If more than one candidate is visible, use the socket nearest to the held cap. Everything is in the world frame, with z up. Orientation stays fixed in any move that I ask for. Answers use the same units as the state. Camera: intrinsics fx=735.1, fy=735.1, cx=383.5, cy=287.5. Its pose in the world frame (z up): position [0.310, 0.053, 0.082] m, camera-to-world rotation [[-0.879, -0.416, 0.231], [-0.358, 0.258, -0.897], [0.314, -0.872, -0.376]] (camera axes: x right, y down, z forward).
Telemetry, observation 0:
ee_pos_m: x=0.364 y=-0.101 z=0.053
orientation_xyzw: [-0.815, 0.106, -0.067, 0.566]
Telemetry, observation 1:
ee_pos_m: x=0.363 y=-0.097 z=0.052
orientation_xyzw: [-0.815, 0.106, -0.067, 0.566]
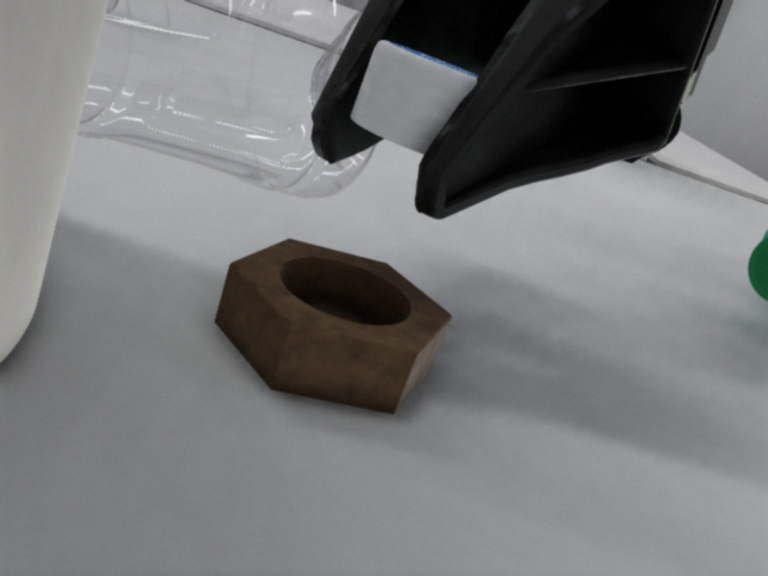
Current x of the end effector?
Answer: 0.363 m
